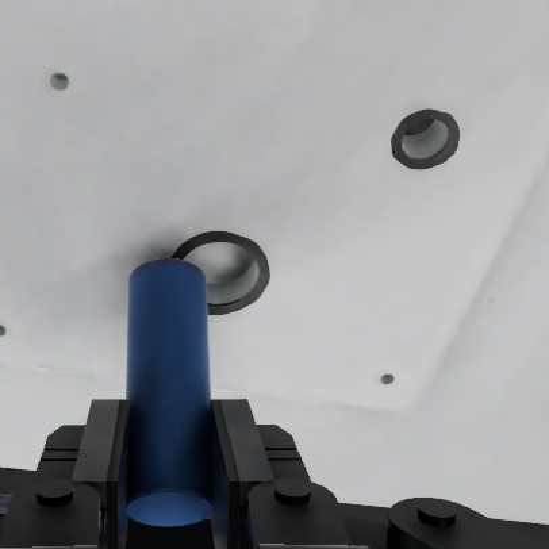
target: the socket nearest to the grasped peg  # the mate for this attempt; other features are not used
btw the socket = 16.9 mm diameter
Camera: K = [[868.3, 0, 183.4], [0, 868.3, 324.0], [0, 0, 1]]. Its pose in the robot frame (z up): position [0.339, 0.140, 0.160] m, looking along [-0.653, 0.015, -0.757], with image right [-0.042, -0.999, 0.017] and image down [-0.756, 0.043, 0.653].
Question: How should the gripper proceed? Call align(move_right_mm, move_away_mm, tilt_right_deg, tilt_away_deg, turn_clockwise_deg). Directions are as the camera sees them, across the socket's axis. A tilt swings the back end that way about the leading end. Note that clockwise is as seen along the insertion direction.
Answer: align(10.7, 2.2, 0, -15, 0)
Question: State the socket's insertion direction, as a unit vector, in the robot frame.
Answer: [0.00, 0.00, -1.00]
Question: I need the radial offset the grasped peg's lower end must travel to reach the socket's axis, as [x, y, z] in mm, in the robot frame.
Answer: [-2.3, -10.7, 0.0]
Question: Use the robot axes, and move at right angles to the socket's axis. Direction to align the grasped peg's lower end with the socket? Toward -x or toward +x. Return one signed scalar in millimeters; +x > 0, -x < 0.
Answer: -2.3
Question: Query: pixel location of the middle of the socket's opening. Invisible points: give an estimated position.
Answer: (218, 275)
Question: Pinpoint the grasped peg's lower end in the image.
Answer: (167, 280)
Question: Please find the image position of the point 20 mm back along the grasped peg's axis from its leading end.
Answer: (168, 363)
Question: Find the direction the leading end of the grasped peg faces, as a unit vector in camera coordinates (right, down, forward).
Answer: [-0.02, -0.83, 0.56]
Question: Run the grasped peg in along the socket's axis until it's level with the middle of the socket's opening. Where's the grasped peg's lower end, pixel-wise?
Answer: (167, 268)
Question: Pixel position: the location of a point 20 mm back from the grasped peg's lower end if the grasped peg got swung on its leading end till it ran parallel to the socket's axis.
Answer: (167, 346)
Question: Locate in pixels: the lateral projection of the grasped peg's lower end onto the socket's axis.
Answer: (219, 287)
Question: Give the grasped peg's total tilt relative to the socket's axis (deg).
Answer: 15
